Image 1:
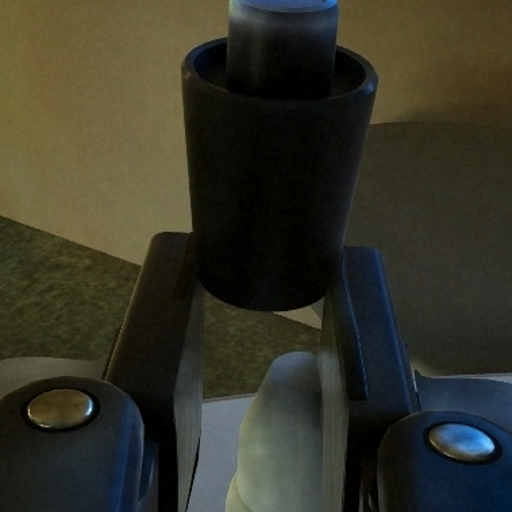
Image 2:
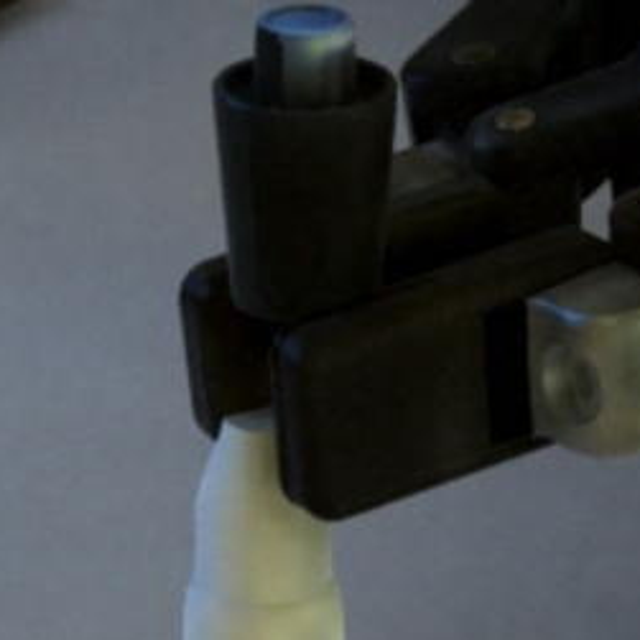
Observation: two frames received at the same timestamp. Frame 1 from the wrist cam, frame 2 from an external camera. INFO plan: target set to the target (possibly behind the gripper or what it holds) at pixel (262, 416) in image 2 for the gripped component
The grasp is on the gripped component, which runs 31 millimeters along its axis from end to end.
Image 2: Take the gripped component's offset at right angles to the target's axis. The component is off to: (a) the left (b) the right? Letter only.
b
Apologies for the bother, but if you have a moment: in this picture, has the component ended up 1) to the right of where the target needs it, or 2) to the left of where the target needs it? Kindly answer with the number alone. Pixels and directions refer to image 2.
1
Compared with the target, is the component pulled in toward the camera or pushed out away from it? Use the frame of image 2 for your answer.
Pulled in
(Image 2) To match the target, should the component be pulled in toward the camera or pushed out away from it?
Pushed out
